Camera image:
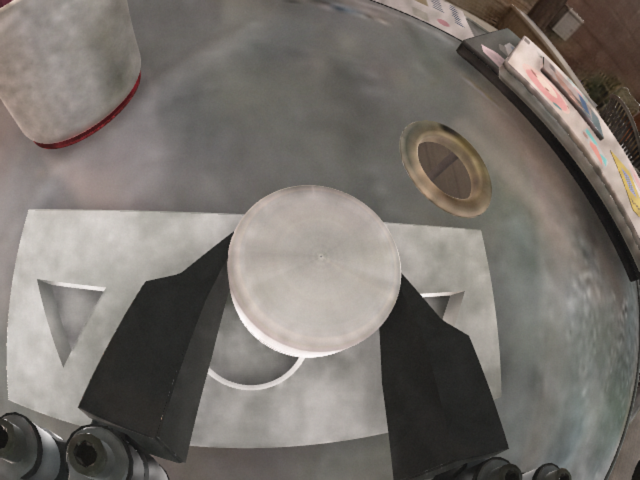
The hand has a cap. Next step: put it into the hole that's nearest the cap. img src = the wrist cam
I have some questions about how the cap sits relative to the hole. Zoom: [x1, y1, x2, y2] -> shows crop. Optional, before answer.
[120, 140, 450, 470]
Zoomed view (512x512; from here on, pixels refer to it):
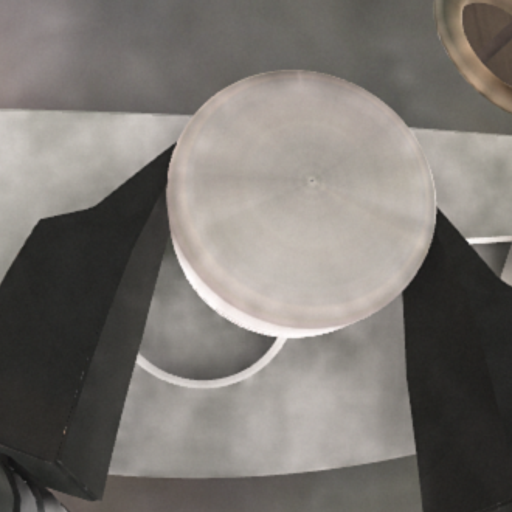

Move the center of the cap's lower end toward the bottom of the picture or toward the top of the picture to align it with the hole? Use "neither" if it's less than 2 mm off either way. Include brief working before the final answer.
Lower end at [290, 219], hole at [200, 290]
Gap along the axis ≈ 21.7 mm
Pushed straight in, it lands at [272, 238]
Its miss has a component of 56.4 px toward the top of the picture
Scale that way ≈ 4.43 px/mm
Offset = 56.4 / 4.43 = 12.7 mm
Final answer: down

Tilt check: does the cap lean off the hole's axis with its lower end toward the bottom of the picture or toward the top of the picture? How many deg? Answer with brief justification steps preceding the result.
Lower end at [290, 219]
10 mm back along its center line: [300, 200]
If it were straight, that would be at [301, 206]
The difference has a component of 5.8 px toward the top of the picture
At about 6.04 px/mm, that's 5.8 / 6.04 = 1.0 mm
Its back end leans asin(1.0 / 10) = 6° that way, so its lower end points toward the bottom of the picture
Final answer: 6 degrees down

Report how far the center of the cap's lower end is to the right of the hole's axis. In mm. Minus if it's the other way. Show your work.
Lower end at [290, 219], hole at [200, 290]
Gap along the axis ≈ 21.7 mm
Pushed straight in, it lands at [272, 238]
Its miss has a component of 70.7 px right
Scale that way ≈ 4.47 px/mm
Offset = 70.7 / 4.47 = 15.8 mm
Final answer: +15.8

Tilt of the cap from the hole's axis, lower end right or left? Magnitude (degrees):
1 degree right
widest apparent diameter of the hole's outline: 196 px
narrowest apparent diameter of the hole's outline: 190 px
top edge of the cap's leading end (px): [290, 117]
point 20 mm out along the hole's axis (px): [199, 286]
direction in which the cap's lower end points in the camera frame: [-0.21, 0.43, 0.88]
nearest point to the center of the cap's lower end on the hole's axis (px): [198, 285]
